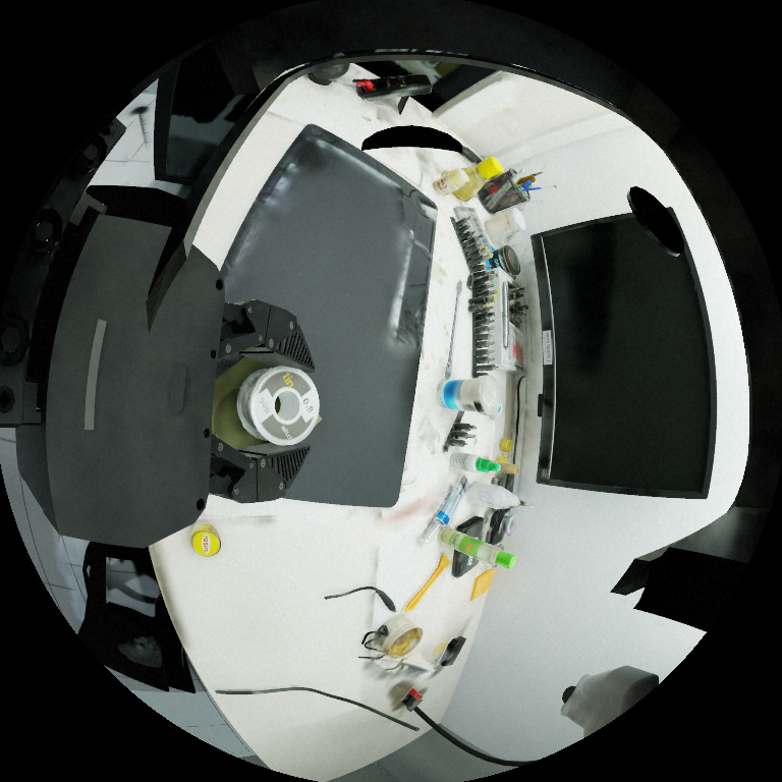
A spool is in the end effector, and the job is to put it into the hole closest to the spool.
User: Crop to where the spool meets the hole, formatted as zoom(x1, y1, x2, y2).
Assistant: zoom(160, 290, 360, 490)
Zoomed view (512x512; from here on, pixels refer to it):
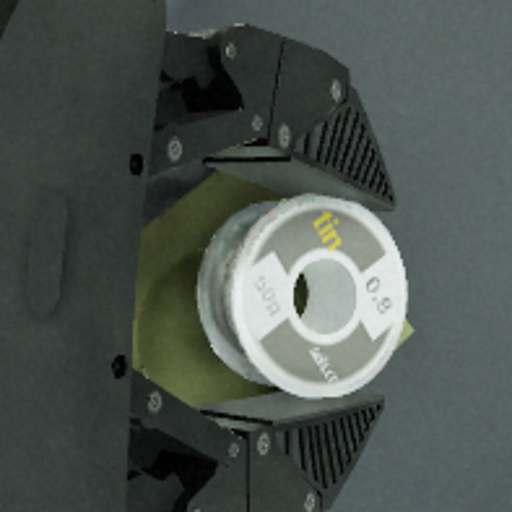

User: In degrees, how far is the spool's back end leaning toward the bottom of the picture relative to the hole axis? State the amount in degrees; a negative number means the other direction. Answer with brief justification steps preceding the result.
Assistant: Leading end at (279, 293)
30 mm back along its center line: (325, 298)
If it were straight, that would be at (303, 296)
The difference has a component of 2.3 px toward the bottom of the picture
At about 3.67 px/mm, that's 2.3 / 3.67 = 0.6 mm
Its back end leans asin(0.6 / 30) = 1° that way, so its leading end points toward the top of the picture
Answer: 1

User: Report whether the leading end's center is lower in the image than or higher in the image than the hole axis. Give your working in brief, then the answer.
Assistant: Leading end at (279, 293), hole at (225, 339)
Gap along the axis ≈ 7.3 mm
Pushed straight in, it lands at (274, 292)
Its miss has a component of 46.4 px toward the top of the picture
Scale that way ≈ 3.17 px/mm
Offset = 46.4 / 3.17 = 14.6 mm
Answer: higher

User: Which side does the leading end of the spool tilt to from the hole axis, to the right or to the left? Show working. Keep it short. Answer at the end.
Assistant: Leading end at (279, 293)
30 mm back along its center line: (325, 298)
If it were straight, that would be at (303, 296)
The difference has a component of 23.0 px to the right
At about 3.42 px/mm, that's 23.0 / 3.42 = 6.7 mm
Its back end leans asin(6.7 / 30) = 13° that way, so its leading end points to the left
Answer: left

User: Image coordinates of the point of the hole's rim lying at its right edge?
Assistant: (311, 337)

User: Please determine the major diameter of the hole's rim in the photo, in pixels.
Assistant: 184 px

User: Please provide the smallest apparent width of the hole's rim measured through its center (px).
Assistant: 172 px

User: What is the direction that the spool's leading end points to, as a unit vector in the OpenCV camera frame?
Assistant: [-0.78, -0.01, 0.62]

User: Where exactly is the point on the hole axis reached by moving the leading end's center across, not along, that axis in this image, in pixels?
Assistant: (228, 342)
